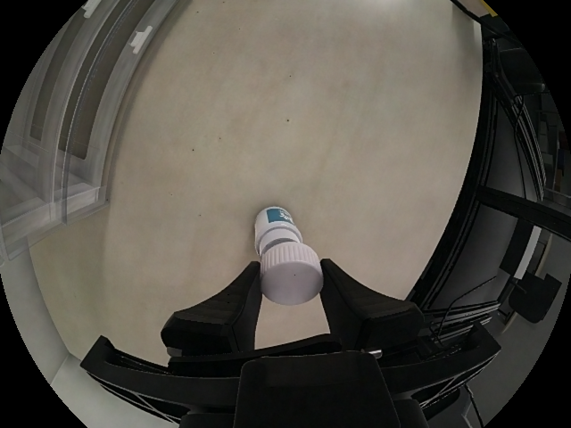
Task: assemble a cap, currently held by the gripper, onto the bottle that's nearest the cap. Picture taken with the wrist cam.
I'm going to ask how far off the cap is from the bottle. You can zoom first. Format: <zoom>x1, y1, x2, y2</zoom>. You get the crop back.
<zoom>240, 190, 350, 300</zoom>
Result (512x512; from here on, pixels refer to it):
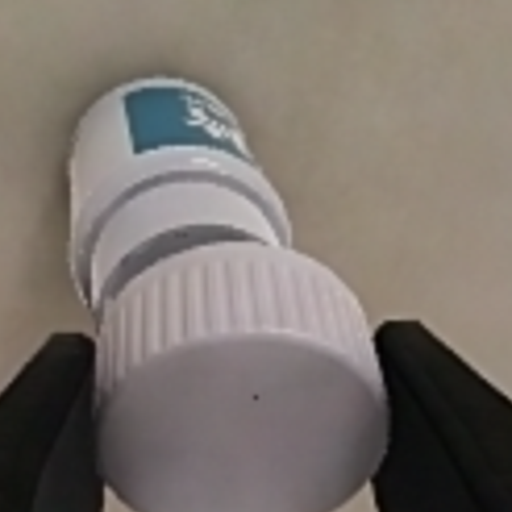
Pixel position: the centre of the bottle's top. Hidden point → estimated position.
(200, 319)
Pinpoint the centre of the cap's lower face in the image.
(233, 354)
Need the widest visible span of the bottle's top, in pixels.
209 px
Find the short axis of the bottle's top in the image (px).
178 px
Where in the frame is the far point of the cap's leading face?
(261, 446)
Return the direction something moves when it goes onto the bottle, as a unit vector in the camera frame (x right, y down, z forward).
[-0.15, -0.29, 0.94]
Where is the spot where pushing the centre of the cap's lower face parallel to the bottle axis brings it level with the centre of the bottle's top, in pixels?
(215, 299)
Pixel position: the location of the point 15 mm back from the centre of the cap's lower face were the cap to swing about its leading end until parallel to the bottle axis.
(254, 419)
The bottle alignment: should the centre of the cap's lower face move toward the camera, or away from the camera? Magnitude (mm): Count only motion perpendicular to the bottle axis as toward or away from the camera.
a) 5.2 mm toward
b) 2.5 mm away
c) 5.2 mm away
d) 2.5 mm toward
b
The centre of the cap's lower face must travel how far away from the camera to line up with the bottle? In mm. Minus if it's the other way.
2.5
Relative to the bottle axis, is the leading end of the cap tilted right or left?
Right
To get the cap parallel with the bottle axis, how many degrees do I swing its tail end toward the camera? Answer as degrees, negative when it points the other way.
5
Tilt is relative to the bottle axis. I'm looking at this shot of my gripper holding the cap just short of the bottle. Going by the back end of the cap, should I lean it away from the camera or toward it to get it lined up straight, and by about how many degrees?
Toward the camera, 5°
